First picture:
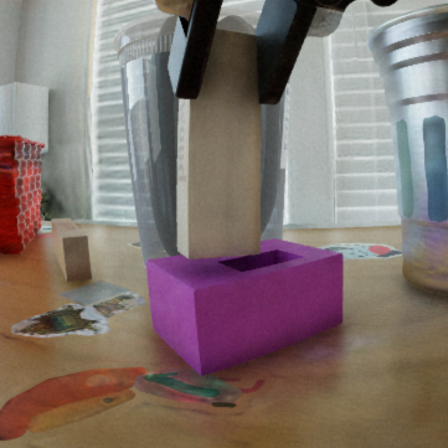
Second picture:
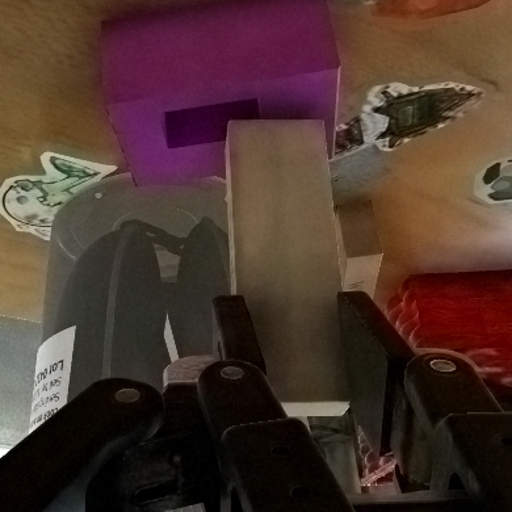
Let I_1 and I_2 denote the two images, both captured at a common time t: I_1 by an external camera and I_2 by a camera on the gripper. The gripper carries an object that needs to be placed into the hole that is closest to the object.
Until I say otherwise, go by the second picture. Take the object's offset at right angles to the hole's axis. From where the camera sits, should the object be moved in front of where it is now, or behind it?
in front
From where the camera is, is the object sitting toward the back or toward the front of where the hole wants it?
back
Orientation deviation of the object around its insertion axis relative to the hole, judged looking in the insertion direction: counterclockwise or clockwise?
clockwise
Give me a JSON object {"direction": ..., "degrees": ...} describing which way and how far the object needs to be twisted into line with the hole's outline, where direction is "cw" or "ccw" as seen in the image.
{"direction": "ccw", "degrees": 9}
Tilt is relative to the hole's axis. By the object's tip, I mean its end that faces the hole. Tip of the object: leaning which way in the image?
Right
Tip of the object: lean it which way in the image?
Left
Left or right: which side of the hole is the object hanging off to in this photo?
right
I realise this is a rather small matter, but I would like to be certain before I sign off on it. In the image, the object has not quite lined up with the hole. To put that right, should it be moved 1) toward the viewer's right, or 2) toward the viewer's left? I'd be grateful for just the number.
2
